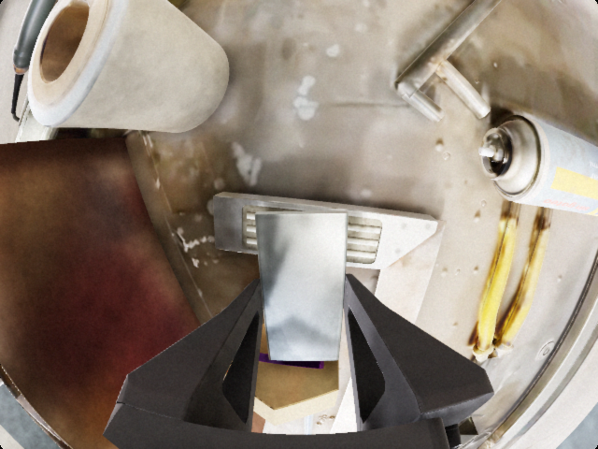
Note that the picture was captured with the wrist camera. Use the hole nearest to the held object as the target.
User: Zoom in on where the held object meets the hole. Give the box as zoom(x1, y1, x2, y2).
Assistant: zoom(160, 140, 400, 380)
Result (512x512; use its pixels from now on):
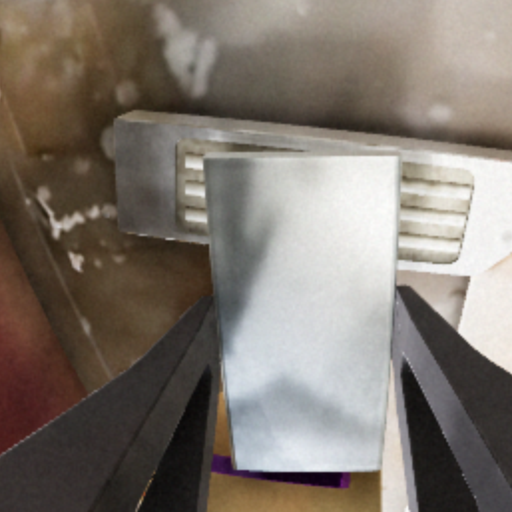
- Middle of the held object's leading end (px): [307, 464]
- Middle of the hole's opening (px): [268, 471]
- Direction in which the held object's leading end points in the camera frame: [0.02, 0.96, 0.27]
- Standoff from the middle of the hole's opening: 6 mm
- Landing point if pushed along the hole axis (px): [305, 480]
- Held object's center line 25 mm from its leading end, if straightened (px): [313, 389]
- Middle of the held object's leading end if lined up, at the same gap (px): [268, 455]

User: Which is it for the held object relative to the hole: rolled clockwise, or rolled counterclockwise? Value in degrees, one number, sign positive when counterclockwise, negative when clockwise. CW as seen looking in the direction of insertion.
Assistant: 5

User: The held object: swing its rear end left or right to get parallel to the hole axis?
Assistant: Right

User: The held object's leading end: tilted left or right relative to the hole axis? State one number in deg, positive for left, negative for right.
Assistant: -4

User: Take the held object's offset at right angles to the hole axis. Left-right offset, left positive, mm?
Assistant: -10 mm

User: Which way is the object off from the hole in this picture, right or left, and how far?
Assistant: Right, 10 mm

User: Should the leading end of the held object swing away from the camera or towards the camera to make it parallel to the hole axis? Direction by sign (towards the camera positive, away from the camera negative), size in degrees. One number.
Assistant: 1

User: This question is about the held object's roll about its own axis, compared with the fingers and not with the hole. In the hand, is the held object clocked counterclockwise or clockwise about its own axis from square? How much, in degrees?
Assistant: 1° clockwise
